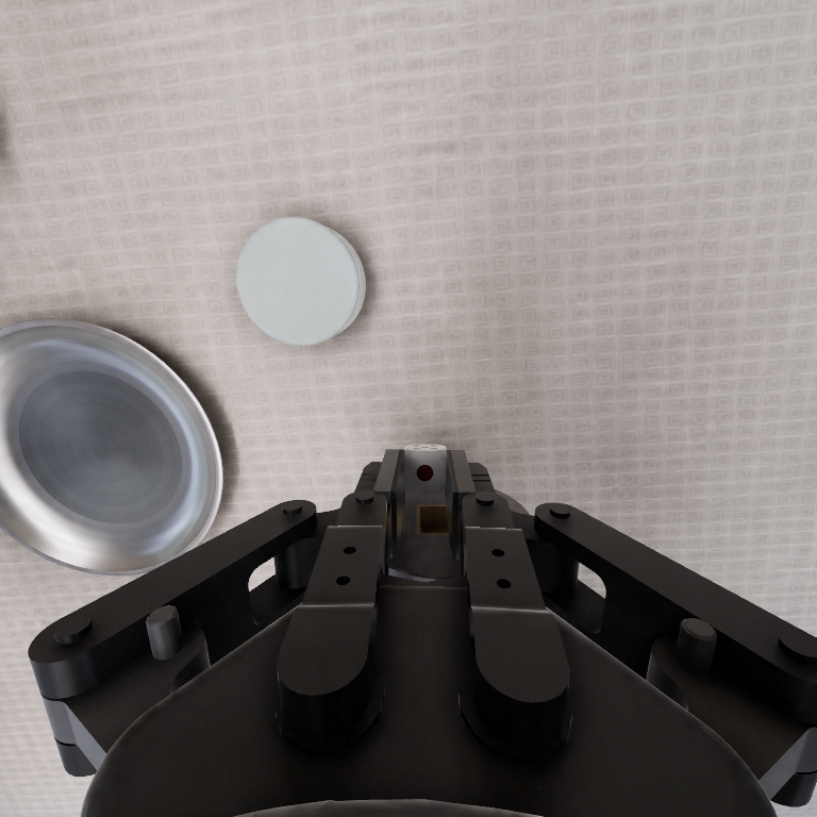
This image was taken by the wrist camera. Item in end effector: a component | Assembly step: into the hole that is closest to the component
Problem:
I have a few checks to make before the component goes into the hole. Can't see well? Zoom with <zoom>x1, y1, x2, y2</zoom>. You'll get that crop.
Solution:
<zoom>350, 410, 490, 550</zoom>
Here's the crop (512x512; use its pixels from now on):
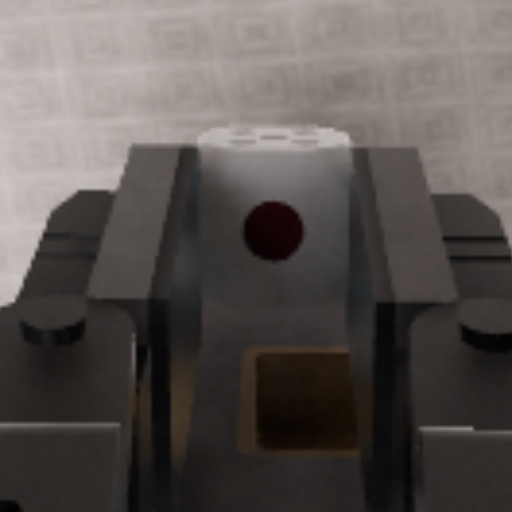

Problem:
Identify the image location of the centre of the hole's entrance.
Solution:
x=344, y=398

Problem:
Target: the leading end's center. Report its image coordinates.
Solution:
x=274, y=289

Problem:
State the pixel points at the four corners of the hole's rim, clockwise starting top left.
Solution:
x=255, y=352, x=428, y=353, x=444, y=449, x=250, y=448

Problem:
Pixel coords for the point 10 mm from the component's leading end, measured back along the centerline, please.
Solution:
x=274, y=197

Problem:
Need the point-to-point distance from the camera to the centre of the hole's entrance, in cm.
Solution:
16.4 cm

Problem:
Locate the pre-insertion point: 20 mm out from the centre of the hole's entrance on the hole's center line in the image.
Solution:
x=344, y=220

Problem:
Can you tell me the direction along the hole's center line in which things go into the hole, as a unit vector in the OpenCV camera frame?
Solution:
[0.02, 0.96, 0.29]

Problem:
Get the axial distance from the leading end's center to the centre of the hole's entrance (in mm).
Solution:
8

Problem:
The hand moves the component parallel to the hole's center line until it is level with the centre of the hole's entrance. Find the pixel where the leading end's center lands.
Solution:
x=275, y=357

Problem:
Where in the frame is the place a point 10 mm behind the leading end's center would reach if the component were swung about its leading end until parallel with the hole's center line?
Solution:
x=273, y=203

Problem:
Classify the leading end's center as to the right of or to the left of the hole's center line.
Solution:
left

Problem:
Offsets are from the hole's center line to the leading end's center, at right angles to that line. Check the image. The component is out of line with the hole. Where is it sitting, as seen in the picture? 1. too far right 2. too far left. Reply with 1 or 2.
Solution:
2

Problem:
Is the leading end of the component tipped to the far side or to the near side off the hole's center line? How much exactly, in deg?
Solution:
12° to the near side

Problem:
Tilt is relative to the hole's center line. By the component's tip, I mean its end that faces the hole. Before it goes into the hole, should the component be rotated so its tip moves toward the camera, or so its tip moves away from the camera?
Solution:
It should be rotated so its tip moves away from the camera.

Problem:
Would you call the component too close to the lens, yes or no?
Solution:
No

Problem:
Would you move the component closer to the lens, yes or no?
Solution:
Yes
